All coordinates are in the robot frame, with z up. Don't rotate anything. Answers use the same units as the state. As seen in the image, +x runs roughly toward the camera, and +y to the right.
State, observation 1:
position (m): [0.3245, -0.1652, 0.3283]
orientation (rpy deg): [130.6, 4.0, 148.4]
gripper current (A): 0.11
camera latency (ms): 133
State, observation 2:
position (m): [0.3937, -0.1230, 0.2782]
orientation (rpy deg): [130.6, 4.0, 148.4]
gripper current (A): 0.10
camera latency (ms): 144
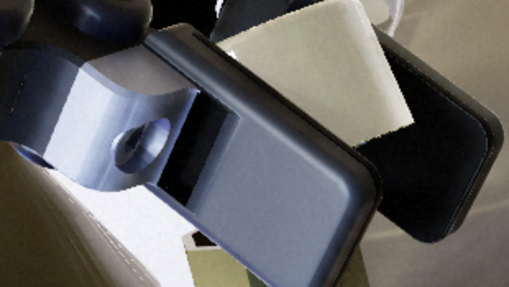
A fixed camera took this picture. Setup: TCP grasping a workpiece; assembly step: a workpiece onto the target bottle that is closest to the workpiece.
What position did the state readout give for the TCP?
[0.3937, -0.1230, 0.2782]
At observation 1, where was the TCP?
[0.3245, -0.1652, 0.3283]
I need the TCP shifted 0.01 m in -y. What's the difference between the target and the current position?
[0.0000, -0.0100, 0.0000]
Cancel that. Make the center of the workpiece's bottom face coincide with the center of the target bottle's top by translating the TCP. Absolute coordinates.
[0.3907, -0.1320, 0.2711]
